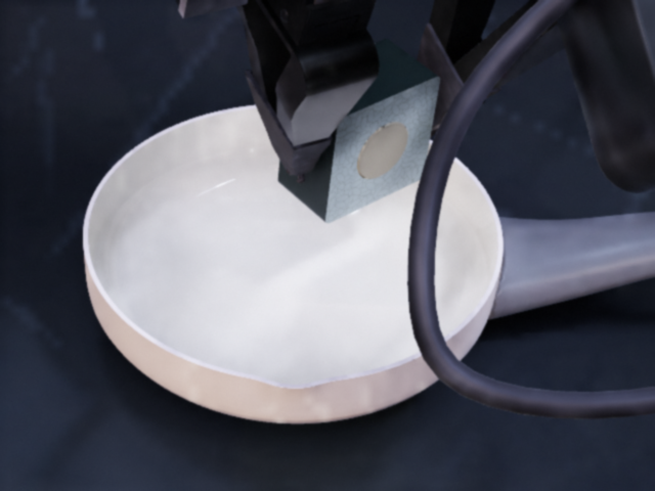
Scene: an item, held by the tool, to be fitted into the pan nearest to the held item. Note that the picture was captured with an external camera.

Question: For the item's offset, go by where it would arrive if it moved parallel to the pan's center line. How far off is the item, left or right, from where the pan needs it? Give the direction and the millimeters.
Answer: 16.1 mm right
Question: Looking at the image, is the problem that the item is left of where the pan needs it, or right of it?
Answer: It's right of it.
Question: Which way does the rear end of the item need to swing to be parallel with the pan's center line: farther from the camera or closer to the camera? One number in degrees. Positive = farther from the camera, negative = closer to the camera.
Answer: 1
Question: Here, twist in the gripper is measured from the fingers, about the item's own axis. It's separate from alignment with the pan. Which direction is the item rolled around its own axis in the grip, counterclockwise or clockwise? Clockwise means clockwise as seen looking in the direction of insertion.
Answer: counterclockwise
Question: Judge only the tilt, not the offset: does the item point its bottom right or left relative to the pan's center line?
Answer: left
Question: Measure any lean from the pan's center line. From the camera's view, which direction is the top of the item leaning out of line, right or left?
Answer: Right
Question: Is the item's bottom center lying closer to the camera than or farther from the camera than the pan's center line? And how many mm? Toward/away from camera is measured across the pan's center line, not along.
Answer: farther, 17.8 mm
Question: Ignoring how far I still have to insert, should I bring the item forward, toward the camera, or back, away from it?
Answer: I should bring it forward.
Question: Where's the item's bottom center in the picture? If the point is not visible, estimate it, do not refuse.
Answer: [350, 181]
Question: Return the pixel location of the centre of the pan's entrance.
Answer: [290, 230]
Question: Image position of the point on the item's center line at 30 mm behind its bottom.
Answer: [362, 96]
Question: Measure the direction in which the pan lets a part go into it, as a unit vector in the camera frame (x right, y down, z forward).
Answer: [-0.05, 0.75, 0.66]
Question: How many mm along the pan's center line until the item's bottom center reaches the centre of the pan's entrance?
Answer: 4.2 mm
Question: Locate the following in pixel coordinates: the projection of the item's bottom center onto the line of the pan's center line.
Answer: [290, 218]
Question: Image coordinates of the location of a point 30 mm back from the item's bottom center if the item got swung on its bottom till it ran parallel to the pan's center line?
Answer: [357, 95]
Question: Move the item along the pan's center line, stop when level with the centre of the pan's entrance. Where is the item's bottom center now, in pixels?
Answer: [349, 193]
